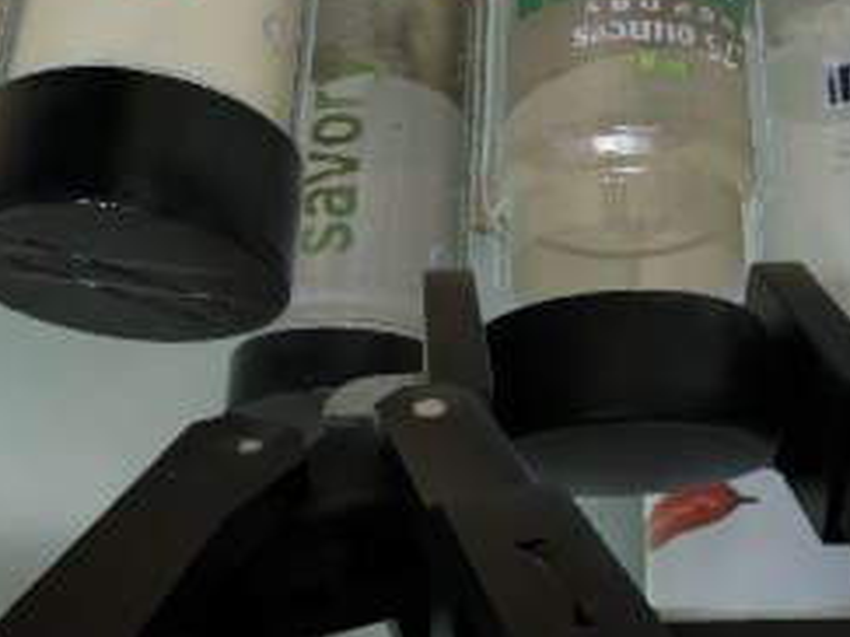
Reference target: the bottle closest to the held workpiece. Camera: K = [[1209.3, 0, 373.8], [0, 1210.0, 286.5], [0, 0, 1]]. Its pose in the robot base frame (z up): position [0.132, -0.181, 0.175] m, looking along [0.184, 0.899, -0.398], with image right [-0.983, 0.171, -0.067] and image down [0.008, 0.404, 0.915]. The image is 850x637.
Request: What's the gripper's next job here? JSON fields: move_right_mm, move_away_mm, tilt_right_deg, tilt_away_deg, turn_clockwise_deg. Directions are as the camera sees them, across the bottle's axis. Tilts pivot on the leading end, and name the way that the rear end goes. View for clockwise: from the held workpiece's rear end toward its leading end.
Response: {"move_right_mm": 2.0, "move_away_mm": 1.5, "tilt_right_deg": -4, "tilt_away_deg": -1, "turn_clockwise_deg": 0}
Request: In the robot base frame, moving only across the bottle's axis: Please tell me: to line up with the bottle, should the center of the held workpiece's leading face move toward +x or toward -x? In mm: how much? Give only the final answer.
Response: 2.0 mm -x
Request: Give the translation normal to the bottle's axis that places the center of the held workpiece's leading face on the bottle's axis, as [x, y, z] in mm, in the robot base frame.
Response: [-2.0, 1.4, 0.0]
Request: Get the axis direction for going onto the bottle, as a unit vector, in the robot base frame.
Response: [0.00, 0.00, -1.00]
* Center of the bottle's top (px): [625, 282]
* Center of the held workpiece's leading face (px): [612, 345]
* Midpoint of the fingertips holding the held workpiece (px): [603, 326]
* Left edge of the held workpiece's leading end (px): [464, 355]
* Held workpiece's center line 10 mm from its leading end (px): [617, 415]
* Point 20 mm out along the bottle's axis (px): [628, 417]
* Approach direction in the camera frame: [0.07, -0.91, 0.40]
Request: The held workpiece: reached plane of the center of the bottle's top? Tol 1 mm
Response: No
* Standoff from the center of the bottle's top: 10.1 mm
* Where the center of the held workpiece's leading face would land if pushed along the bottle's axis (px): [611, 278]
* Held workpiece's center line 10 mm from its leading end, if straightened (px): [612, 415]
